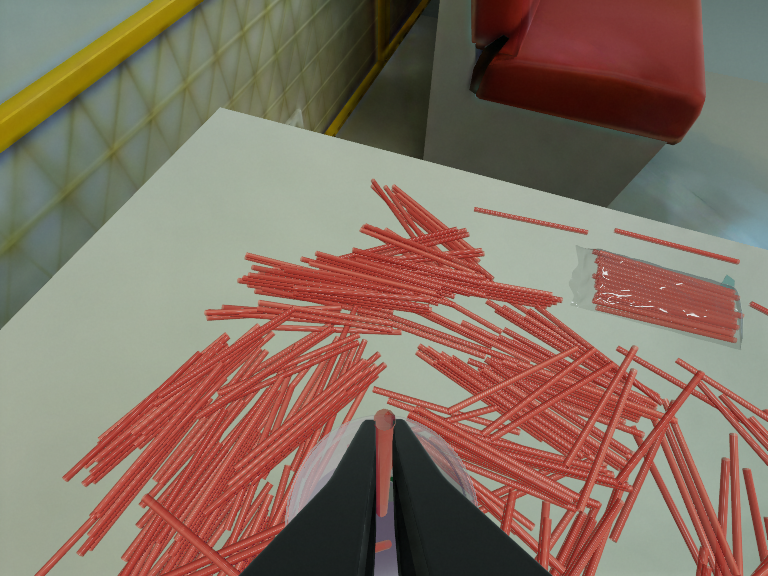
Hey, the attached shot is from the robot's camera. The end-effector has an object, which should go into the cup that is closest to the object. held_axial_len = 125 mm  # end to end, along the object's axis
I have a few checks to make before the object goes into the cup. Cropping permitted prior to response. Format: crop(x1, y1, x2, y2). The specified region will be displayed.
crop(210, 256, 530, 576)
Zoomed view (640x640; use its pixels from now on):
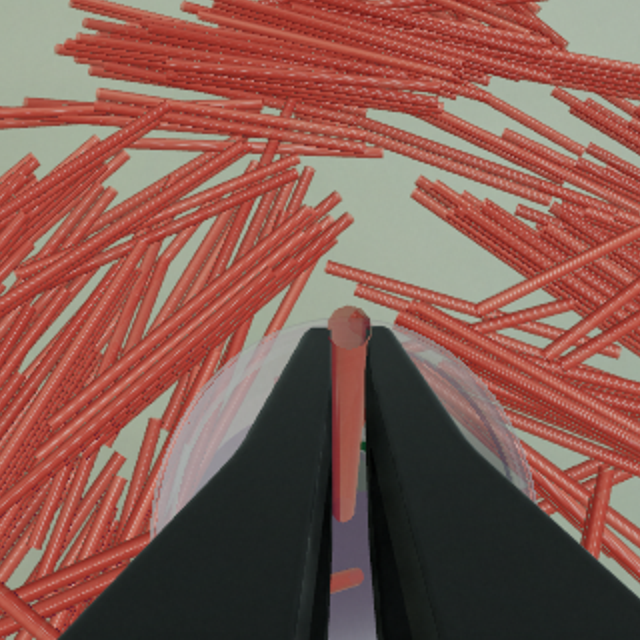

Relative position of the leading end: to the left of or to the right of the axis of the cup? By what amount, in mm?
Left, 0.6 mm

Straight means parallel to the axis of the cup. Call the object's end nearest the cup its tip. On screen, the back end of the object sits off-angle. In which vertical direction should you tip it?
Down

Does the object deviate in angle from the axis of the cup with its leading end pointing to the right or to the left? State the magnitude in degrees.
0°

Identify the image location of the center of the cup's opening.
[345, 509]

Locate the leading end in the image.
[343, 509]

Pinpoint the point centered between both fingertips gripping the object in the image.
[347, 363]

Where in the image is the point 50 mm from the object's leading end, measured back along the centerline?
[344, 463]

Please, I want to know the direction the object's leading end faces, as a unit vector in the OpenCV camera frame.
[-0.01, 0.60, 0.80]

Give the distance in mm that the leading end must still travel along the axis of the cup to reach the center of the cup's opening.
Can't tell exactly when looking along the axis: roughly 0 to 14 mm. A side view would settle it.

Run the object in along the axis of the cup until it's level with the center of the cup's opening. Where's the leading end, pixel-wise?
[343, 510]

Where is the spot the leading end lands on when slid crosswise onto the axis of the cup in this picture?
[345, 508]
